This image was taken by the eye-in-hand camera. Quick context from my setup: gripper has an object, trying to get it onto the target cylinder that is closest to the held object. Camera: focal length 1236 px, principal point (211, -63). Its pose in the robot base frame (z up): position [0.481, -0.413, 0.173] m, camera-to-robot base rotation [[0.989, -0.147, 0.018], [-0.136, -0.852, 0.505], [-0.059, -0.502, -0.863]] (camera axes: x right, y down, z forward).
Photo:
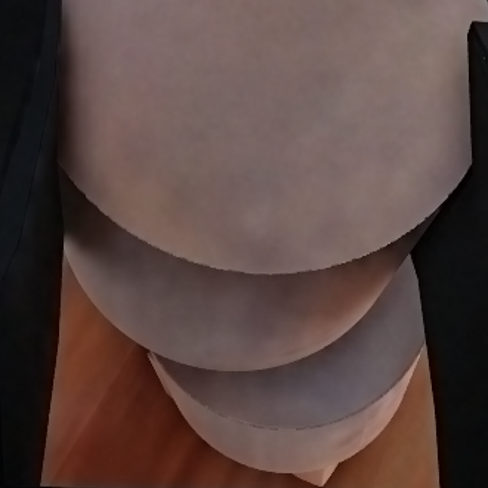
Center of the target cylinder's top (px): (283, 268)
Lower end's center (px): (231, 188)
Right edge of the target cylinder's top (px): (438, 255)
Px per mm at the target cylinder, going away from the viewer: 10.5
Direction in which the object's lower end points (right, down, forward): [-0.05, 0.48, 0.87]
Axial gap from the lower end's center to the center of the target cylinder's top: 20.8 mm
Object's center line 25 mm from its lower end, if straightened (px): (214, 60)
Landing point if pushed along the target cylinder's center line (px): (241, 259)

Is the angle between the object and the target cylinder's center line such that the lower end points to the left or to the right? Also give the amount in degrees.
Left, 6°

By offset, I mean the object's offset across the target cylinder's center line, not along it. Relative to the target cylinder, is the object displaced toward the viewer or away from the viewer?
Away from the viewer

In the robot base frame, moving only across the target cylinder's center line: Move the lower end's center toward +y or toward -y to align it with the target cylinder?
-y

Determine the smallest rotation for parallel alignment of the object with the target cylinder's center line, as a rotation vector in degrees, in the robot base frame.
[-2, -6, 0]

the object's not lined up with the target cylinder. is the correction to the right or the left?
to the right

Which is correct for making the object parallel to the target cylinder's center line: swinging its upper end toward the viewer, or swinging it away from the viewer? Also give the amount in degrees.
Away, 2°

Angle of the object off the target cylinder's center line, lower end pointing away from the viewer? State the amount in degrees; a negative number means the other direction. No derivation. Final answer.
2

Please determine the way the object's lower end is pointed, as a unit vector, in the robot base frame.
[-0.10, 0.03, -0.99]
